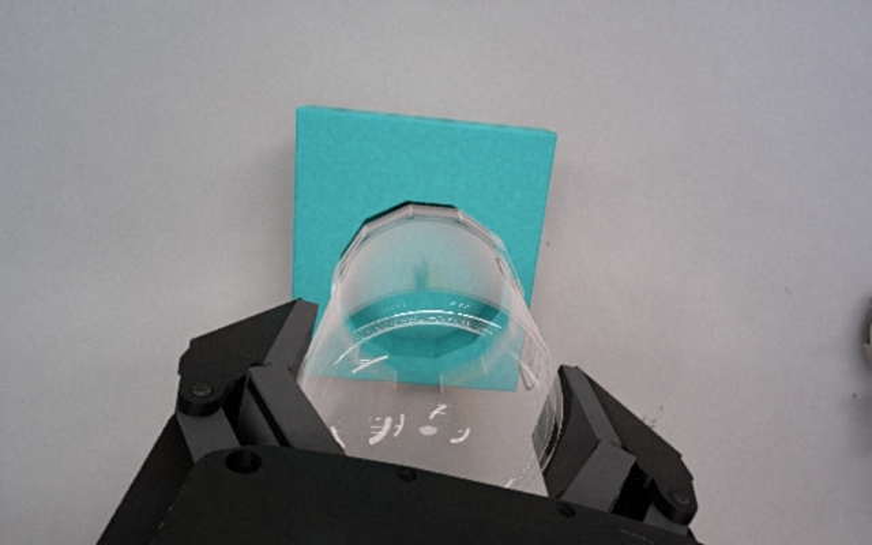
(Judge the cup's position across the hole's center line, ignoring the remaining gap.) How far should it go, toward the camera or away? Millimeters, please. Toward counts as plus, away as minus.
-3.4 mm

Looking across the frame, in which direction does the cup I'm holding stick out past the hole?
To the right.

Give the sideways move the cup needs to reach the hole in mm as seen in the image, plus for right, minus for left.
-2.2 mm
